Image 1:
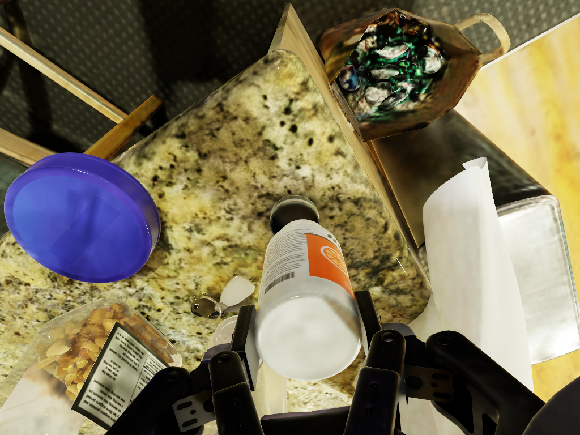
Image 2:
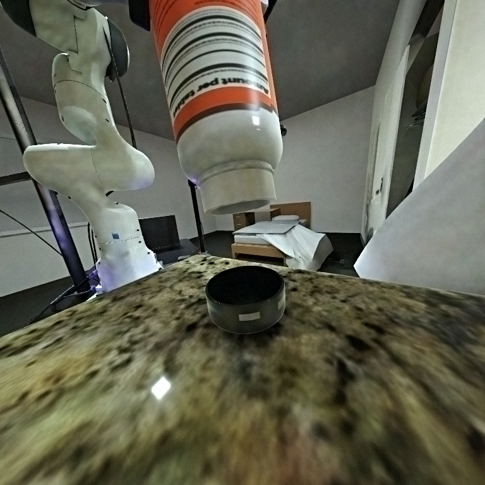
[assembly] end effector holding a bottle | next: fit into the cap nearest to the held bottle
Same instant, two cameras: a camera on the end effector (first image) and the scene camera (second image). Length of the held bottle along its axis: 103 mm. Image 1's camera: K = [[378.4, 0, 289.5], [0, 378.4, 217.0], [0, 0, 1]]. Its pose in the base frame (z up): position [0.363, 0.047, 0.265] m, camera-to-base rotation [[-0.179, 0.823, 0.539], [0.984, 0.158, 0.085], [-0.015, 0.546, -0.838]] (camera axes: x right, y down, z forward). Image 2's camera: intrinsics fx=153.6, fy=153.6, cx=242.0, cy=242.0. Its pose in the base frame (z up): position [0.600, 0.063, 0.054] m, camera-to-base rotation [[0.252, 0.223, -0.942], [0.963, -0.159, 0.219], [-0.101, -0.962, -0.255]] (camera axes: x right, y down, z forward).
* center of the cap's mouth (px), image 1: (294, 224)
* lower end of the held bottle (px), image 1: (302, 243)
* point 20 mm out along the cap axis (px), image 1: (294, 239)
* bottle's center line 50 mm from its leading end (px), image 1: (304, 280)
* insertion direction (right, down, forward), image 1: [0.02, -0.55, 0.84]
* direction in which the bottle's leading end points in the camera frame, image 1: [0.01, -0.36, 0.93]
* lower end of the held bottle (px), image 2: (240, 208)
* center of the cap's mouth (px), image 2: (244, 281)
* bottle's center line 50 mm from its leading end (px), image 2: (222, 107)
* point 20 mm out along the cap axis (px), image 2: (240, 243)
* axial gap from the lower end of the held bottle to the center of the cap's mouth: 36 mm
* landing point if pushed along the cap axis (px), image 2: (247, 272)
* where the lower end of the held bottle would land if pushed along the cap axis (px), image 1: (302, 215)

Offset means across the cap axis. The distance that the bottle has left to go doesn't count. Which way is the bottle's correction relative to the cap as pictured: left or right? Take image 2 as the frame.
Left

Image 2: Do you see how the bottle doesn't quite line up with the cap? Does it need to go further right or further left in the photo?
It needs to go further left.

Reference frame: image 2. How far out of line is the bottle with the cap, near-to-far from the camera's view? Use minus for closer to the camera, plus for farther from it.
+10 mm

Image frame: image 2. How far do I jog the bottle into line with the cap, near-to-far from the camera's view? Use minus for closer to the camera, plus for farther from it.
-10 mm

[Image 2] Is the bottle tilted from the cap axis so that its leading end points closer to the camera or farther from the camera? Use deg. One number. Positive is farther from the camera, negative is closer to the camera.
-11

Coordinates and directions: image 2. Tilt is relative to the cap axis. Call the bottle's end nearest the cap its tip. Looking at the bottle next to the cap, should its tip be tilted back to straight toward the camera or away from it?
Its tip should be tilted back away from the camera.

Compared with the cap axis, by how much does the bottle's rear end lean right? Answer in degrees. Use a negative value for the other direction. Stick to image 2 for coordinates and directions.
-4

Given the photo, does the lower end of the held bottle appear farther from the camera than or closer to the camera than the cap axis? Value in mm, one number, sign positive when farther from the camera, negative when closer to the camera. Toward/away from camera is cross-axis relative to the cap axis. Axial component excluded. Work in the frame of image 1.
-8

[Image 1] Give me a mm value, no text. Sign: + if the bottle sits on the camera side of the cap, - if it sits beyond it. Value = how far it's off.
8
